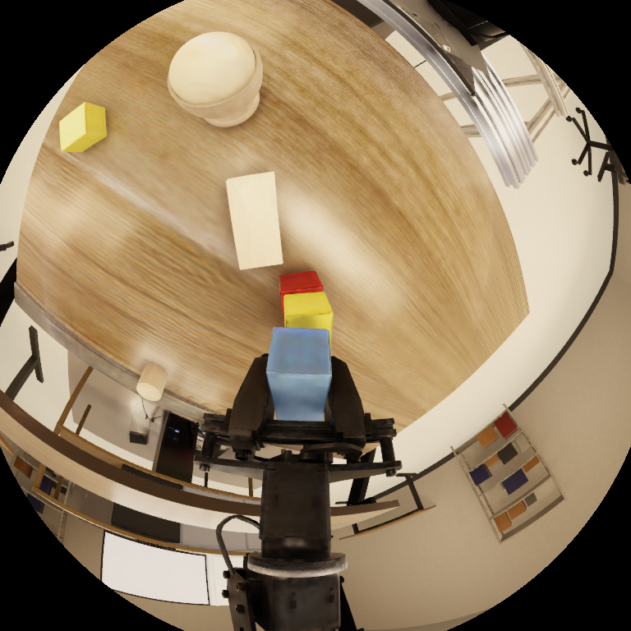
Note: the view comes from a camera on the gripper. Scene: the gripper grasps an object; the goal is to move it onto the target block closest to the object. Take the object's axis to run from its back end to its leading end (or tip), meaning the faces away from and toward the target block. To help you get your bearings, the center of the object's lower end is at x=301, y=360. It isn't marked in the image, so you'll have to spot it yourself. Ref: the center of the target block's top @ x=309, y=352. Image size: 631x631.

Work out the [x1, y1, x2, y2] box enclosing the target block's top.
[284, 312, 334, 385]
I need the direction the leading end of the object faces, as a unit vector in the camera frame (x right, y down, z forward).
[0.00, -0.68, 0.73]
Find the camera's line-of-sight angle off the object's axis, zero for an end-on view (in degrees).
54
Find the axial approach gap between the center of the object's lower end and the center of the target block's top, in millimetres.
9
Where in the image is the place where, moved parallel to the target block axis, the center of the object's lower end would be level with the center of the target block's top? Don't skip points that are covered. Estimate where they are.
x=299, y=351
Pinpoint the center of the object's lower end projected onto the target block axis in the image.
x=311, y=362
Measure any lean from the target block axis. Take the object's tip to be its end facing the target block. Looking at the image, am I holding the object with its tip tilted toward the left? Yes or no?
No
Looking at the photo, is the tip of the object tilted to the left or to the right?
To the right.
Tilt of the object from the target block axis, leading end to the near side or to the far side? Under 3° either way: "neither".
near side
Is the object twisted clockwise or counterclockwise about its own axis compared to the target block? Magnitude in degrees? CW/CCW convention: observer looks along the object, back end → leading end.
1° clockwise
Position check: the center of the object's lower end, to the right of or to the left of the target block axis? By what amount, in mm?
6 mm left
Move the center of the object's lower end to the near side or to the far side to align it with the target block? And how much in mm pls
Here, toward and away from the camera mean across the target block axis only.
3 mm to the far side
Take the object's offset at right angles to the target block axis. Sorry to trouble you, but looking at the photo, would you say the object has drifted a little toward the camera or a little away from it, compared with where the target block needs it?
toward
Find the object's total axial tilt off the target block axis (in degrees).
15
